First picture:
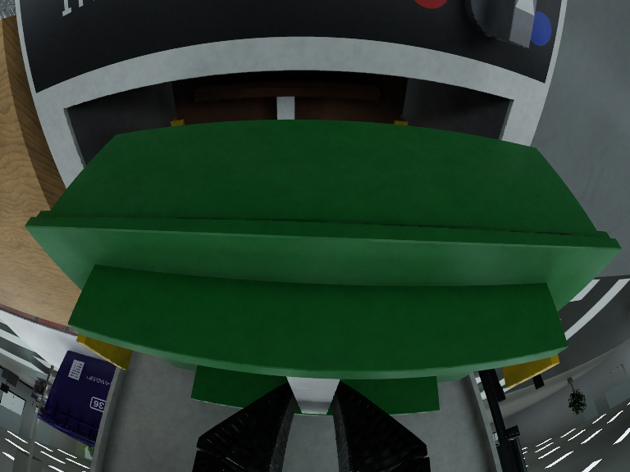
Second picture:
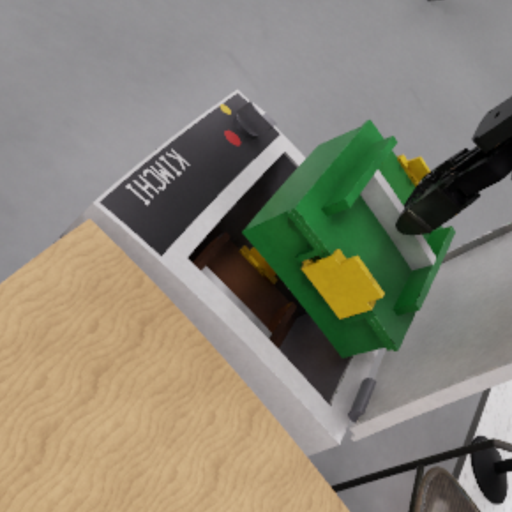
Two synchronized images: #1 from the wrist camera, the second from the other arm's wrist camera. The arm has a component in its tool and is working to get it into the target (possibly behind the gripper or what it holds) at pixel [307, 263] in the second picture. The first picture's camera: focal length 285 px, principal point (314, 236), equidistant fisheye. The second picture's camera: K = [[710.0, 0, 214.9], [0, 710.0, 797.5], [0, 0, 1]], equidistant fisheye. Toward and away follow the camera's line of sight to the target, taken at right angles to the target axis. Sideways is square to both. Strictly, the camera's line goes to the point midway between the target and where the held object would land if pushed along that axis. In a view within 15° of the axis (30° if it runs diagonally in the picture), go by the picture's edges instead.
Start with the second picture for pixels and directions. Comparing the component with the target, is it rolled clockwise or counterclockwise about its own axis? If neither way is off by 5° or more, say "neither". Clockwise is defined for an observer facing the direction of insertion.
neither

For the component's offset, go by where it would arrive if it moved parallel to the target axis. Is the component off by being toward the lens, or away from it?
Away from the lens, 22 mm.

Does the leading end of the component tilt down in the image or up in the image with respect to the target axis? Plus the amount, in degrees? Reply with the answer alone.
Up, 7°

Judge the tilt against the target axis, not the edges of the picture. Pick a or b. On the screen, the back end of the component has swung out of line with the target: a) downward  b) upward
a
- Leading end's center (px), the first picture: (321, 245)
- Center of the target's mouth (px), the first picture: (283, 220)
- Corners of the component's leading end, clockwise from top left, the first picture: (115, 134), (536, 147), (440, 307), (200, 297)
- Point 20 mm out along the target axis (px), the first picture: (281, 243)
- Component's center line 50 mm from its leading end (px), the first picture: (317, 329)
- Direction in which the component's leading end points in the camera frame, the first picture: [0.05, -0.75, 0.66]
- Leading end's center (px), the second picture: (330, 243)
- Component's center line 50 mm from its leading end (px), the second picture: (375, 227)
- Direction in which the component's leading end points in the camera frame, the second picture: [-0.68, -0.17, 0.71]
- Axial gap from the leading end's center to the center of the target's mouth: 21 mm
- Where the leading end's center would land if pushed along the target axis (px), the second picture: (313, 252)
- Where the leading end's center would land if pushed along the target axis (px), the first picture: (319, 220)
